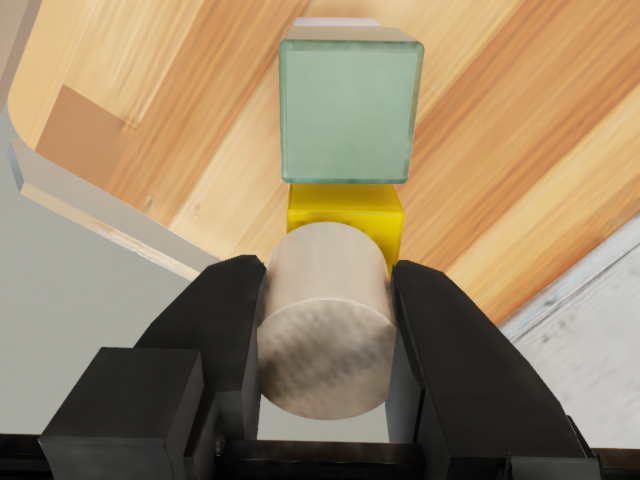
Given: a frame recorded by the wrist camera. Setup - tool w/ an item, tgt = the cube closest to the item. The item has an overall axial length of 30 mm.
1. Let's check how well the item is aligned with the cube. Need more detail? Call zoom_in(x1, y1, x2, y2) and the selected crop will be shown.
zoom_in(170, 150, 420, 400)
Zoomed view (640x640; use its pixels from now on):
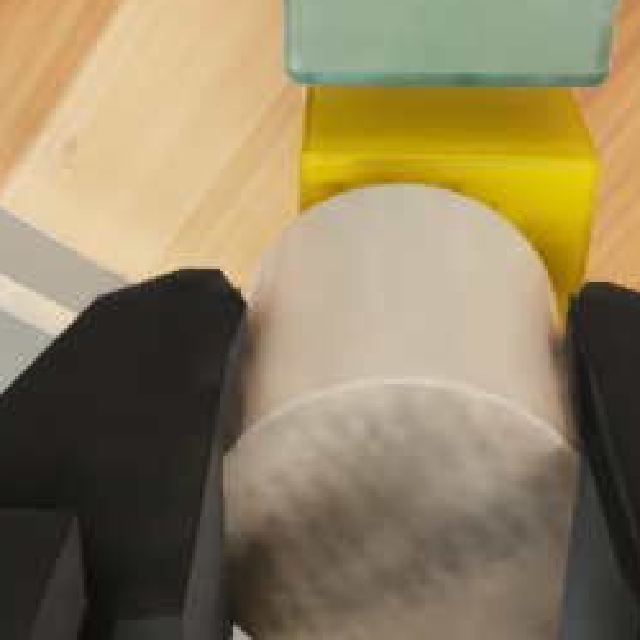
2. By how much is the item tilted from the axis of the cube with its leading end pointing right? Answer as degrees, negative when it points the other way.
1
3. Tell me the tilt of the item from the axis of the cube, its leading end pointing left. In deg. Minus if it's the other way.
-1
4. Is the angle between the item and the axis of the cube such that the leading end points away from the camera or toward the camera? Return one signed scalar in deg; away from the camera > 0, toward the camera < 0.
4
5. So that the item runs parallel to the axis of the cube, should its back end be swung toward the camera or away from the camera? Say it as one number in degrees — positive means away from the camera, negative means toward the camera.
4
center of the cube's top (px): (441, 288)
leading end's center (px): (399, 322)
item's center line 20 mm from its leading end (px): (400, 459)
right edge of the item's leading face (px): (555, 313)
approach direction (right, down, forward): [-0.01, -0.51, 0.86]
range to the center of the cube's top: 11.3 cm
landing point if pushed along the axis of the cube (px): (398, 287)
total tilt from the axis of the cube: 4°
